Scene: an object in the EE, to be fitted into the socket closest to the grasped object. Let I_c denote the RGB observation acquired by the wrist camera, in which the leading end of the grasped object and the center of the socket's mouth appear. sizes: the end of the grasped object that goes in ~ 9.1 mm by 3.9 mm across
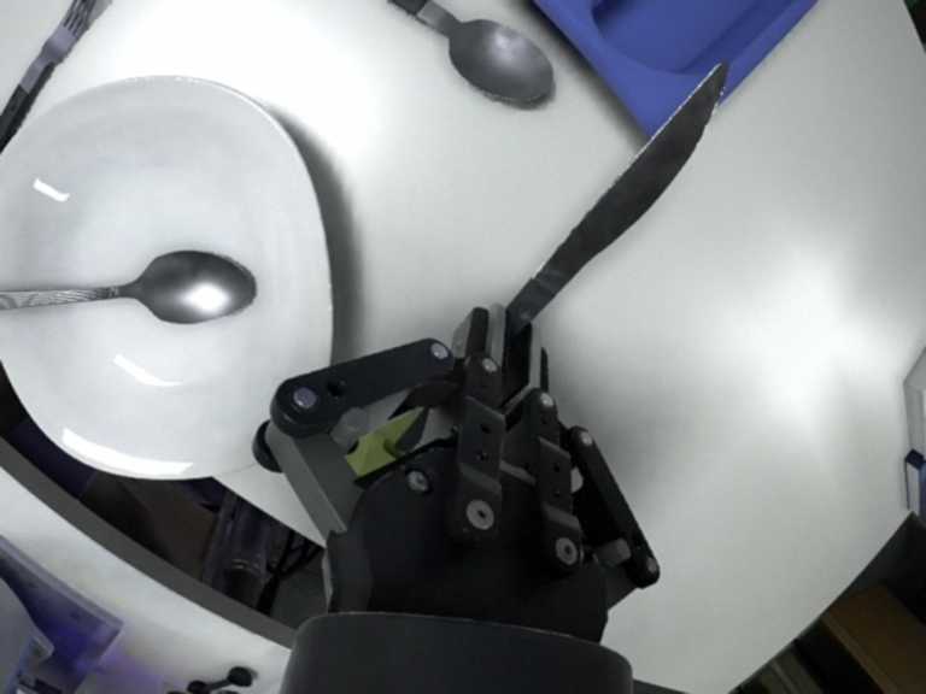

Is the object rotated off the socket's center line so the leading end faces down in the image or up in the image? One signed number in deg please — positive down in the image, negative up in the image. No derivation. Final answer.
13.5
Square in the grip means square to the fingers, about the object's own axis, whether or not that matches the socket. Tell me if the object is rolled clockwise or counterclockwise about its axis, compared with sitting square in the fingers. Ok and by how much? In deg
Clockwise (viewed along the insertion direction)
clockwise, 0.5°
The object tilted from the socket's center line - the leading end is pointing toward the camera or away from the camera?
away
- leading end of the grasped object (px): (400, 449)
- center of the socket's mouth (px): (393, 450)
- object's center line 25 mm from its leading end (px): (426, 420)
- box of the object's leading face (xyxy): [393, 443, 408, 454]
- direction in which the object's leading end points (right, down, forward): [-0.56, 0.67, 0.49]
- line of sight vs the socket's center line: 46.5°
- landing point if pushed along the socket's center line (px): (395, 452)
